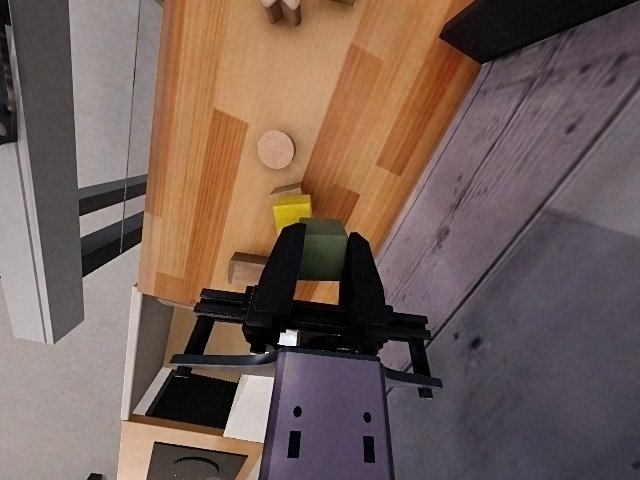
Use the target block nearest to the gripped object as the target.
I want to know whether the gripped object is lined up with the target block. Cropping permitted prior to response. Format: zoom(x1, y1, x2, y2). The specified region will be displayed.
zoom(260, 150, 400, 290)
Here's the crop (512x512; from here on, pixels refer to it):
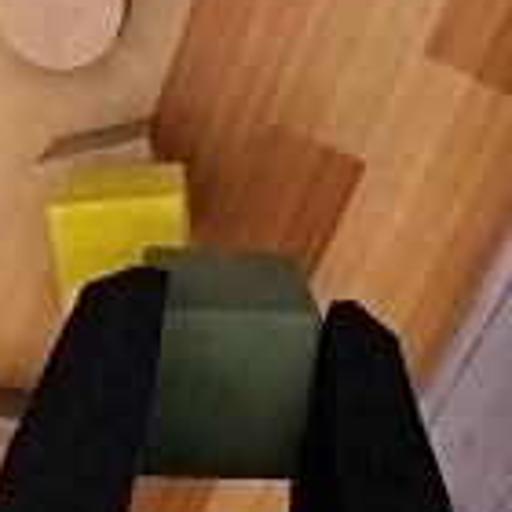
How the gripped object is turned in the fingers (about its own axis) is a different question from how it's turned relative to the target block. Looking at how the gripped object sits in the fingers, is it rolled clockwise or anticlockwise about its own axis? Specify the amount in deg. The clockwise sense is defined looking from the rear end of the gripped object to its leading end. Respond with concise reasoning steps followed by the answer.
Across its leading end, its midline runs from (140, 320) to (292, 326)
Square in the fingers, that would run from (140, 311) to (290, 335)
So it's rolled about 7° anticlockwise
Final answer: anticlockwise, 7 degrees
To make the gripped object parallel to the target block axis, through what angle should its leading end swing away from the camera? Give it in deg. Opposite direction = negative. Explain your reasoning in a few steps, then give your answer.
If it were straight, the gripped object would be seen about 25° from end-on
It's seen about 24° from end-on
Its rear end leans 25 - 24 = 1° nearer to the camera, so its leading end points further from the camera
Final answer: -1
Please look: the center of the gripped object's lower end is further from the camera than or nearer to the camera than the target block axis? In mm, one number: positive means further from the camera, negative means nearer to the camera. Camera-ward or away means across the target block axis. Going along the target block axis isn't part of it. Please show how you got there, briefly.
Leading end at (216, 323), target block at (123, 265)
Gap along the axis ≈ 30.7 mm
Pushed straight on, it lands at (211, 262)
Its miss has a component of 9.1 px nearer to the camera
Scale that way ≈ 4.5 px/mm
Offset = 9.1 / 4.5 = 2.0 mm
Final answer: -2.0
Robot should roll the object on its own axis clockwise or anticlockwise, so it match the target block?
anticlockwise
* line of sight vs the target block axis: 21 degrees
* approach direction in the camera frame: [-0.04, -0.42, 0.91]
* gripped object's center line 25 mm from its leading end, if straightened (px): (222, 394)
